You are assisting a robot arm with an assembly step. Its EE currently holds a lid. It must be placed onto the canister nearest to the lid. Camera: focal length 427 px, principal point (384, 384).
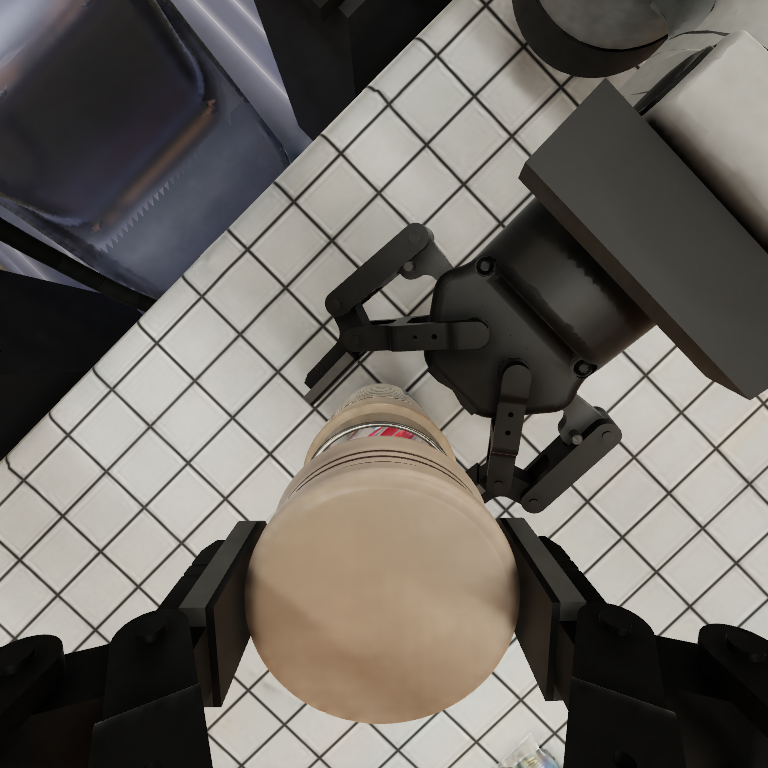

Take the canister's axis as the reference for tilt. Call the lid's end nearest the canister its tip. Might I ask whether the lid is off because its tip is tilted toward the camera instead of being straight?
Yes

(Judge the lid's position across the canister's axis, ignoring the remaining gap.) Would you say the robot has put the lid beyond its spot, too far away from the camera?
Yes
